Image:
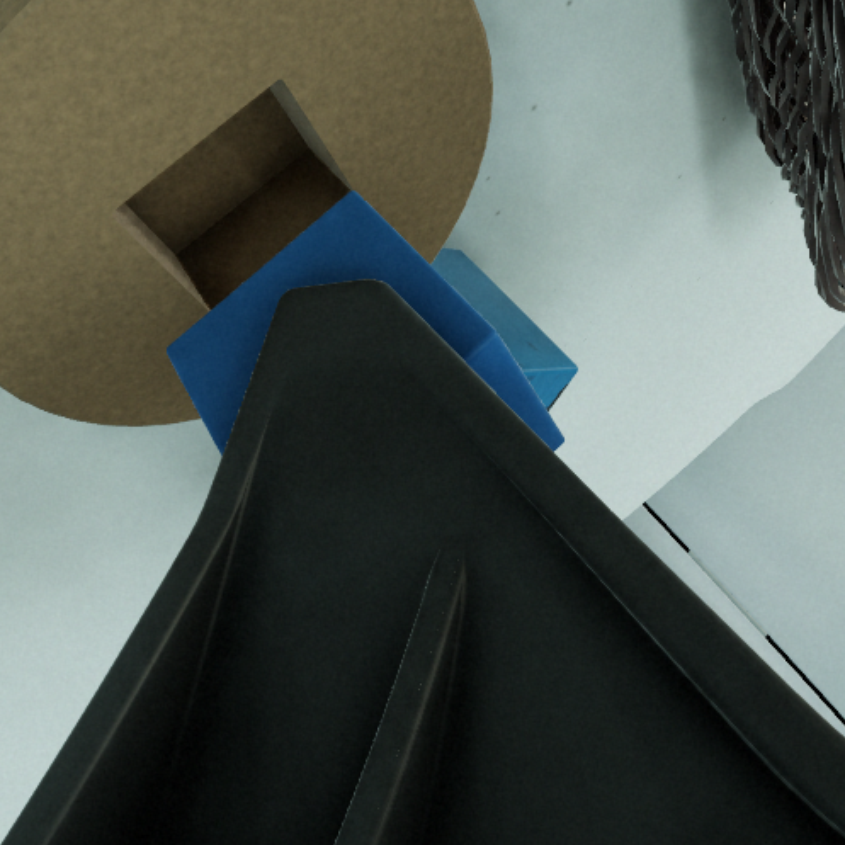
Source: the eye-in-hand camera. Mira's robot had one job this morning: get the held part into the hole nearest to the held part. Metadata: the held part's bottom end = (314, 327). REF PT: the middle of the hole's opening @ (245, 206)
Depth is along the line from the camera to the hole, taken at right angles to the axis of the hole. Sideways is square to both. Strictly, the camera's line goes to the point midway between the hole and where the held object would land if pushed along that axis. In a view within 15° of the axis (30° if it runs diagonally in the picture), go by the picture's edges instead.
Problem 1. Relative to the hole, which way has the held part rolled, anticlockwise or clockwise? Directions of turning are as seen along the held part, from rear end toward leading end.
Anticlockwise
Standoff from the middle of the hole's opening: 26.5 mm
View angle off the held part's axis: 49°

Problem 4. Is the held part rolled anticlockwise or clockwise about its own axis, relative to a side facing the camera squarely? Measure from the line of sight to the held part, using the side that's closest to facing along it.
Anticlockwise
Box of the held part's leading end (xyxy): [162, 186, 441, 442]

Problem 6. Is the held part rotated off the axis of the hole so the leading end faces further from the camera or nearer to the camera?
Further
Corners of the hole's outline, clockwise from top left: (110, 214), (281, 77), (359, 200), (214, 316)

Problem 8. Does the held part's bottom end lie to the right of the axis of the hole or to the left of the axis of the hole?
Left

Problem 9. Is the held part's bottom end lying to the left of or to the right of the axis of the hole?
Left
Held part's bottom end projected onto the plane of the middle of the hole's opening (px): (228, 213)
